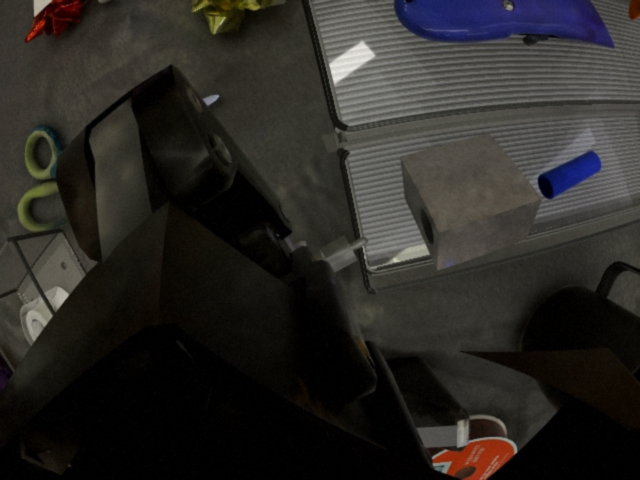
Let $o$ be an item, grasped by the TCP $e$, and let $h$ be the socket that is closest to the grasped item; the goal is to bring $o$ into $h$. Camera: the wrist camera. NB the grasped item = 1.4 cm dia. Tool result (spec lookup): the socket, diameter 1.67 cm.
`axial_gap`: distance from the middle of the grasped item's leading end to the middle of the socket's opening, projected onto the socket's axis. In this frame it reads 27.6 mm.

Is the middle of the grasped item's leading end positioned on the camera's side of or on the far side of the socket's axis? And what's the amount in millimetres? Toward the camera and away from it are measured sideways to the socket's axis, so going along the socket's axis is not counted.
camera's side, 3.0 mm

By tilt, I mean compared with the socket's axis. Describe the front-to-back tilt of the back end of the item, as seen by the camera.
Leaning toward the camera

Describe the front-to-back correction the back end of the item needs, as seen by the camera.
Leaning away from the camera

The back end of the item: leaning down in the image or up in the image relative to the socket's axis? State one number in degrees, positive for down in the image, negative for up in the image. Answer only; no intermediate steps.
12

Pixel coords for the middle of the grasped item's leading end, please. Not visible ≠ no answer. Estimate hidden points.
(367,238)

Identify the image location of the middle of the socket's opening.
(426,226)

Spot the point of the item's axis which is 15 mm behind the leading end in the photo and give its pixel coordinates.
(337,255)

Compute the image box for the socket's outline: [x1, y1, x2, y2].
[420, 208, 433, 244]

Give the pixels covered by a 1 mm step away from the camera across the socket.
0.5

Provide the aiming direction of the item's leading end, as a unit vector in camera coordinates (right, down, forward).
[0.88, -0.47, -0.04]

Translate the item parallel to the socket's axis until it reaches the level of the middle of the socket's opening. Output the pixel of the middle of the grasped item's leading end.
(426,220)

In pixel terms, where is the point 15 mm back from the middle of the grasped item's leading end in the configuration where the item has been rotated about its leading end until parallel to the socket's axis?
(334,248)
